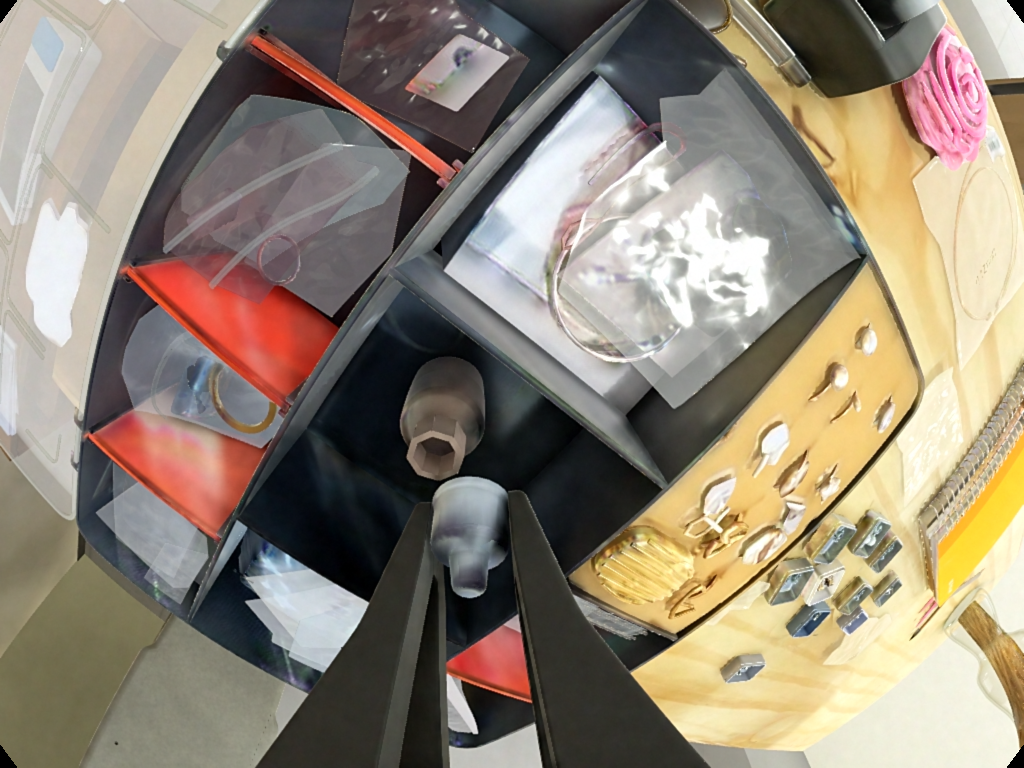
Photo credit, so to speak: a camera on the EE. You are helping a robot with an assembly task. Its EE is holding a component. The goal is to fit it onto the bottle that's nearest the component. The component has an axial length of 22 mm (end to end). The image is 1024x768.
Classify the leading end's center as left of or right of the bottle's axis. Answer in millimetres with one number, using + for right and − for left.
9.3
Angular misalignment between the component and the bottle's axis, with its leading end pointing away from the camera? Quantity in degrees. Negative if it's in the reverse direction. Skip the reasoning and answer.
-12
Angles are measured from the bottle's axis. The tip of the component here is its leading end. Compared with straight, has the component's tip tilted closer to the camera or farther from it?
Closer to the camera.
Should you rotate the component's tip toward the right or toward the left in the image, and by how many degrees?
Toward the right, 2°
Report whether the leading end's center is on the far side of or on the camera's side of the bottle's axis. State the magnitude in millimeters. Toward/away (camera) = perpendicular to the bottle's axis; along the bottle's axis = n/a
far side, 6.5 mm
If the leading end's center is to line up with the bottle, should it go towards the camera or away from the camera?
towards
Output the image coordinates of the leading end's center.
(472, 503)
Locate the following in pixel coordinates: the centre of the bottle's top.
(434, 456)
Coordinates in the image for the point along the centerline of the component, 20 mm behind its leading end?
(469, 583)
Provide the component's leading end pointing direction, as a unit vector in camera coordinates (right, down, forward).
[-0.04, -0.55, 0.83]
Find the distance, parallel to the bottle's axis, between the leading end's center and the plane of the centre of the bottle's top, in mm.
6.4 mm
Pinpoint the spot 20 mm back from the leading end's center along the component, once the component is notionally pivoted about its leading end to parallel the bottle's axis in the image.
(468, 569)
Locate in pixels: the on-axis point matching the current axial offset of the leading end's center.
(431, 472)
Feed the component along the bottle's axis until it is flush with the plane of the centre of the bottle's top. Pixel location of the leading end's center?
(473, 485)
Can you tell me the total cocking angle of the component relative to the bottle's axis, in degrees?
12°
